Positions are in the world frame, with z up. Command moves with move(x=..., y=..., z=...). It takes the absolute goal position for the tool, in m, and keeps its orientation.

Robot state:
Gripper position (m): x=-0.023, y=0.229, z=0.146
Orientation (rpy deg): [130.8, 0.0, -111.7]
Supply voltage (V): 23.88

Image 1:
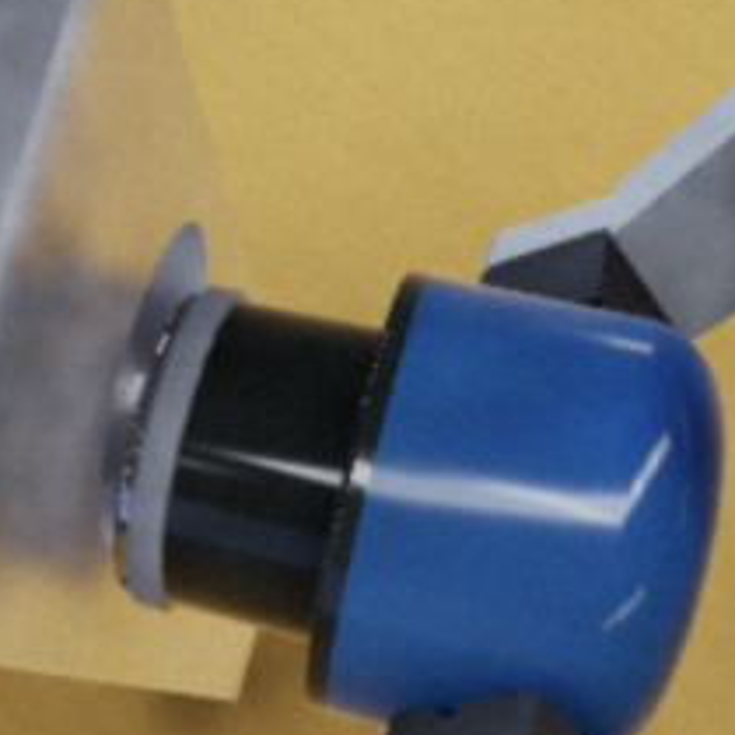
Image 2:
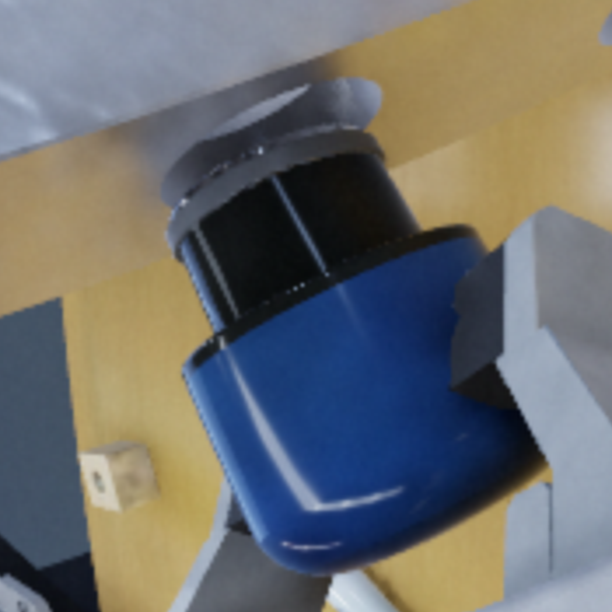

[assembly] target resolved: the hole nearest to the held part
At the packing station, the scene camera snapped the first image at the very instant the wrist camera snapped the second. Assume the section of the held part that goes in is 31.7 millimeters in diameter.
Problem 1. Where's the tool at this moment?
x=-0.023, y=0.229, z=0.146
